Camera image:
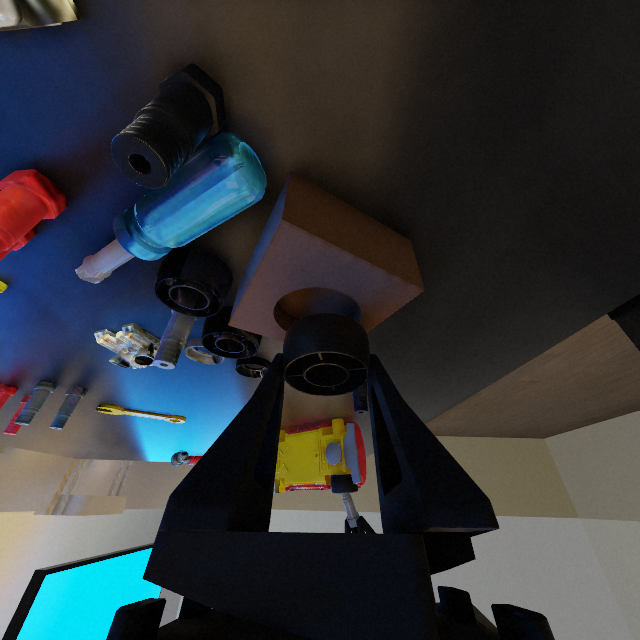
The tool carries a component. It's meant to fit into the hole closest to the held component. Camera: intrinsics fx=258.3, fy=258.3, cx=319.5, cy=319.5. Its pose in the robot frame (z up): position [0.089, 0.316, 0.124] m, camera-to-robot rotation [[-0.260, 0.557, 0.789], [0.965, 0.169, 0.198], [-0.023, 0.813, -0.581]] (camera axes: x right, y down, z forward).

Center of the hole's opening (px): (317, 317)
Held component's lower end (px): (326, 340)
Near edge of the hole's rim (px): (317, 287)
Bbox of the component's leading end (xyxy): [284, 312, 367, 363]
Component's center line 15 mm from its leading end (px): (326, 363)
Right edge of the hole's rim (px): (361, 318)
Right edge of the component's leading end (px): (367, 341)
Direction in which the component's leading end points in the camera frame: [0.01, -0.74, 0.68]
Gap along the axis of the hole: 9.9 mm
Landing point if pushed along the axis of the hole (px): (326, 326)
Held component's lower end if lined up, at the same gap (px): (316, 332)
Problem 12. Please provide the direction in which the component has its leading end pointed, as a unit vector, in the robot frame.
[0.12, 0.02, -0.99]
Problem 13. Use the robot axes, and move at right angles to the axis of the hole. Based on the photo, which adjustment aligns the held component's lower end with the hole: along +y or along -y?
-y
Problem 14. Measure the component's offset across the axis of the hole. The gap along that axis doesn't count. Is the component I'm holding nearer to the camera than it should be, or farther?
It's farther than it should be.
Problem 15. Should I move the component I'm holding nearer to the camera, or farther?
I should move it nearer.
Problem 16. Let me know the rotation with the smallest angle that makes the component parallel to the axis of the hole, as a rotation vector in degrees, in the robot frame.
[-1, 7, 0]
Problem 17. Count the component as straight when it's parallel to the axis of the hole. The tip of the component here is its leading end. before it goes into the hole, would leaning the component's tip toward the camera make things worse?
no
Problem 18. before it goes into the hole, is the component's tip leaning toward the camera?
no
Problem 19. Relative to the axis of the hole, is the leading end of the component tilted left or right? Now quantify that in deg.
0.9° left
